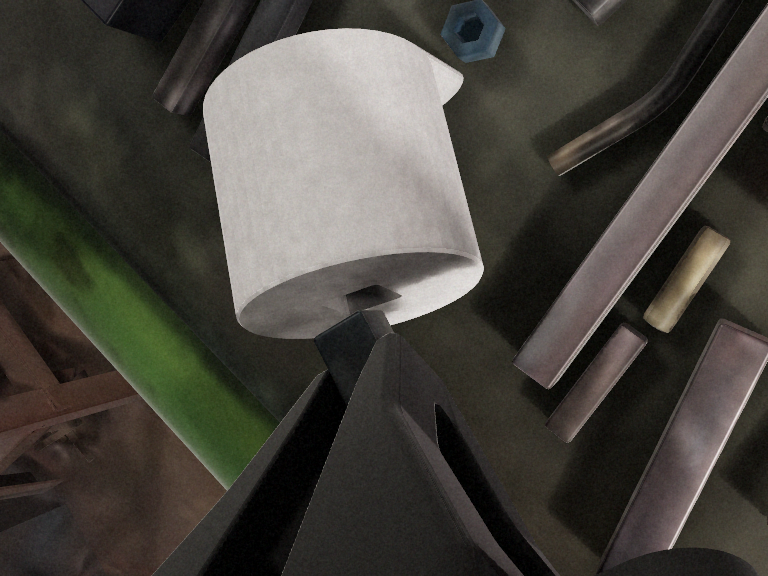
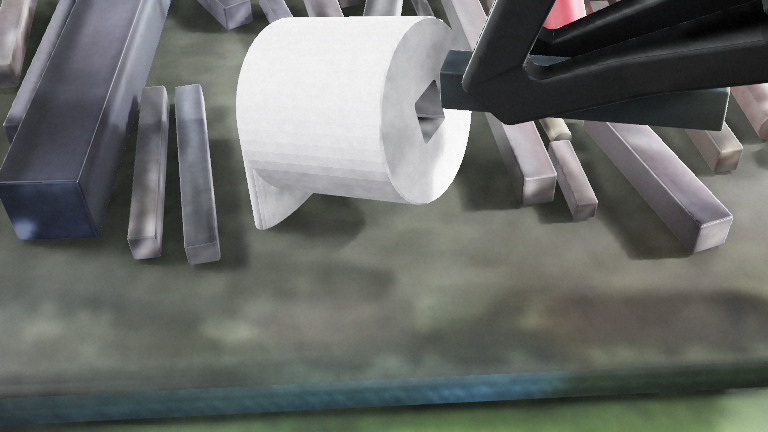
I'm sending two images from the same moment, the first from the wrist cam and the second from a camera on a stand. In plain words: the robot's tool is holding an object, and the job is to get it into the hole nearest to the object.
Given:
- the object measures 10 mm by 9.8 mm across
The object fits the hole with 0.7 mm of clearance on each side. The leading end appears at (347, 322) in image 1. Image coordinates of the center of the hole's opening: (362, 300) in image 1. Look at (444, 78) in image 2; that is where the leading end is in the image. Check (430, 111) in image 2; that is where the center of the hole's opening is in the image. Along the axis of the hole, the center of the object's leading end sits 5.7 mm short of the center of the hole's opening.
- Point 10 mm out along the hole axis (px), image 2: (468, 113)

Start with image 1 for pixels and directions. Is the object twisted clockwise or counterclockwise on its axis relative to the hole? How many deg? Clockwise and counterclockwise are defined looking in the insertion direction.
Clockwise, 1 degree

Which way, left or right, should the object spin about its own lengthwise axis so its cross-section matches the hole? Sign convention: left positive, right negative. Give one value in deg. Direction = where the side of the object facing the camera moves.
1
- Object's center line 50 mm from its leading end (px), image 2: (678, 96)

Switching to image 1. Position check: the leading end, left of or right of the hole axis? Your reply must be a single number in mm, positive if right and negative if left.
-3

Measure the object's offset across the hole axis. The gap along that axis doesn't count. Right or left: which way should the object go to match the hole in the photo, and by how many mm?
Right, 3 mm
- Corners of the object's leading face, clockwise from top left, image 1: (310, 338), (360, 307), (382, 307), (335, 336)

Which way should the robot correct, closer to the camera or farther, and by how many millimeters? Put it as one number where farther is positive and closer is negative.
+8 mm
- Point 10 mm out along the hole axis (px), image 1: (373, 355)

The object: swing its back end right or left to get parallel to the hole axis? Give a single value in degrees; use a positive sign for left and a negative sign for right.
16

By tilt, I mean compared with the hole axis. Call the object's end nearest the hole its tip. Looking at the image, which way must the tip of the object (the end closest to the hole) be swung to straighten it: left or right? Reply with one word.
right
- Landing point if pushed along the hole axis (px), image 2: (422, 78)
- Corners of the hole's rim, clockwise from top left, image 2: (434, 77), (445, 118), (425, 145), (413, 104)
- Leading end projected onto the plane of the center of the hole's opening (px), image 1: (340, 290)

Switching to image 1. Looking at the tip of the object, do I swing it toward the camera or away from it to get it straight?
Away

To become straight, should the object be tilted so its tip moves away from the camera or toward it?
It should be tilted so its tip moves away from the camera.
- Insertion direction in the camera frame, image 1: [-0.20, -0.93, 0.30]
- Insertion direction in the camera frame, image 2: [-0.85, -0.11, 0.52]
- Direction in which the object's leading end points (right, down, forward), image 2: [-0.96, -0.11, 0.26]

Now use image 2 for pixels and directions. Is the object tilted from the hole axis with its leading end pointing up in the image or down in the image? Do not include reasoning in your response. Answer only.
Up

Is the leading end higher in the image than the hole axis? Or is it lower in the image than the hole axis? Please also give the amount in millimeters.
Higher, 8 mm

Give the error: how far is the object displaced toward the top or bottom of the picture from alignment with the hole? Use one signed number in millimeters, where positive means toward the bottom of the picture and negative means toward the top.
-8 mm
